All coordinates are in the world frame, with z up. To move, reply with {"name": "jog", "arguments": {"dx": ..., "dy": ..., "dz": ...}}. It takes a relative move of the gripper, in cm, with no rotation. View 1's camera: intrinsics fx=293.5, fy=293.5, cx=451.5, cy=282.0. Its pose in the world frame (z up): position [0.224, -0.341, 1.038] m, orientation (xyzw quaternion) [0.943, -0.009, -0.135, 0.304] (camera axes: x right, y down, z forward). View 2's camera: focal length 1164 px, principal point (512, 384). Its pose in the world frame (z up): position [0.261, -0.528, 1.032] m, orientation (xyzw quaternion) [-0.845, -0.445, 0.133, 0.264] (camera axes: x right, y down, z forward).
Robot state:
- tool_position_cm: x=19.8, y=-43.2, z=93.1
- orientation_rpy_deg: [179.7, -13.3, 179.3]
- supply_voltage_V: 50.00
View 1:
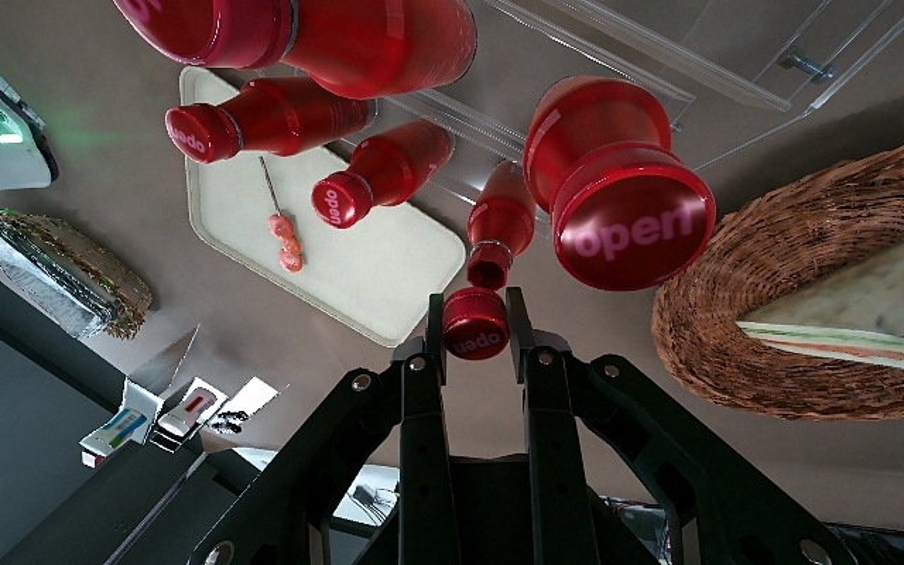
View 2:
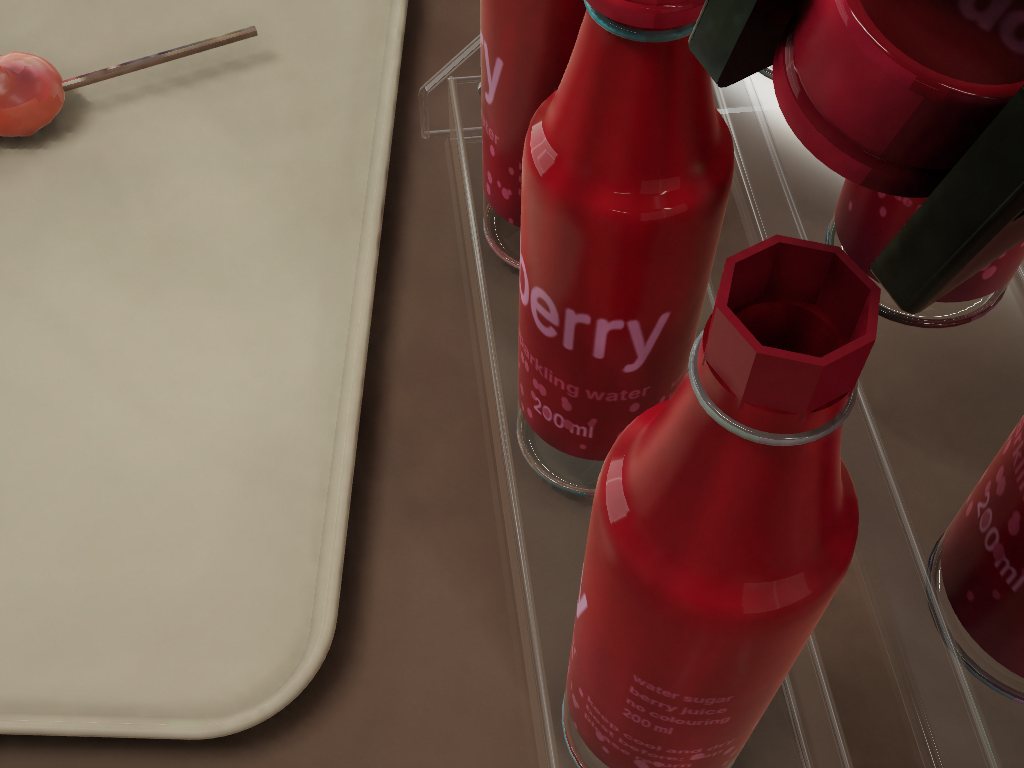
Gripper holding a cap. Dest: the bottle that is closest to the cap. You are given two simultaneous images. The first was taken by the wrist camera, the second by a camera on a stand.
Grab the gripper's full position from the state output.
x=19.8, y=-43.2, z=93.1
